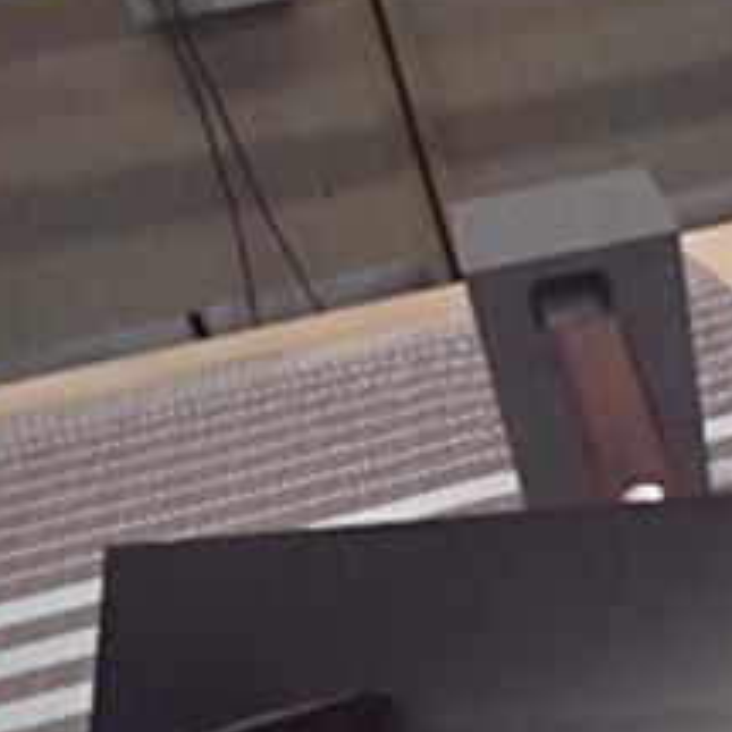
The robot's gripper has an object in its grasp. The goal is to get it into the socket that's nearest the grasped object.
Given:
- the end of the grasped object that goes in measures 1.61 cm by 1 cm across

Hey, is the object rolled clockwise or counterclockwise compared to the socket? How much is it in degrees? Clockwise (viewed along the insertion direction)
Counterclockwise, 0.6 degrees

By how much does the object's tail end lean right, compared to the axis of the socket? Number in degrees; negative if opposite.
-0.6

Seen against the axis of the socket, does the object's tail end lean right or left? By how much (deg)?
Left, 0.6 degrees

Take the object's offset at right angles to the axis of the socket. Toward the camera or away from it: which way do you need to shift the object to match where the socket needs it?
Away

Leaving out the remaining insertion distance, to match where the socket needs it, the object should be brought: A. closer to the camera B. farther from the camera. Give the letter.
B
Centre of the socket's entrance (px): (572, 298)
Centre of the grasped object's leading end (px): (587, 341)
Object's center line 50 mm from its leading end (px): (634, 482)
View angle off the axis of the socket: 26.4 degrees
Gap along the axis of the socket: 28.3 mm
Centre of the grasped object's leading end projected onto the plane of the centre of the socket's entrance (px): (566, 282)
